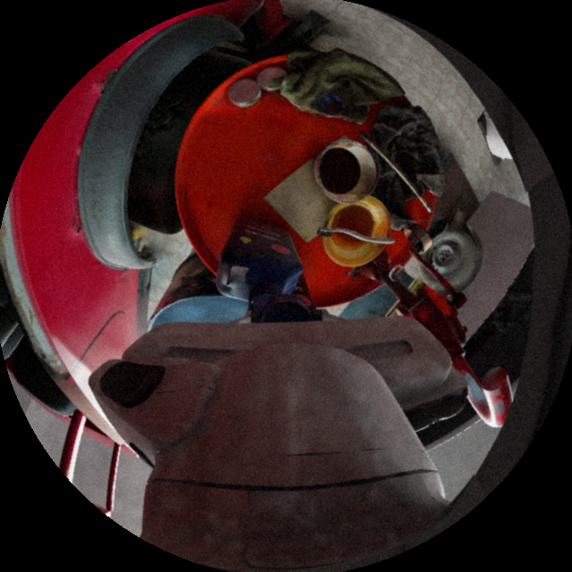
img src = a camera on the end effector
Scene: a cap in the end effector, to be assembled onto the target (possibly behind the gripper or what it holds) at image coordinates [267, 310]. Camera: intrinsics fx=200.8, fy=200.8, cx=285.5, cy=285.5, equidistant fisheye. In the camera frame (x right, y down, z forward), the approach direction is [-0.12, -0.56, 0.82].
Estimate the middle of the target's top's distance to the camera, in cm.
21.8 cm

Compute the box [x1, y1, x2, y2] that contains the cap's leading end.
[262, 293, 311, 340]

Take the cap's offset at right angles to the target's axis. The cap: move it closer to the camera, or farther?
Farther

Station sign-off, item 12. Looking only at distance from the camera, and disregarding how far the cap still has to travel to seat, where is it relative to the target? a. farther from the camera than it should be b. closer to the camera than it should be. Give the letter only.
b

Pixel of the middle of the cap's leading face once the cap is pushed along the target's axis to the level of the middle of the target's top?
(284, 303)

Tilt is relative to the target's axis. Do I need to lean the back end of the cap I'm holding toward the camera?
No.

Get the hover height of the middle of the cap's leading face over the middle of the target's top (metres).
0.0218 m

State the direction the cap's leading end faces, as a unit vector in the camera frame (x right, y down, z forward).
[-0.01, -0.16, 0.99]

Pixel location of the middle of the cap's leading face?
(286, 317)
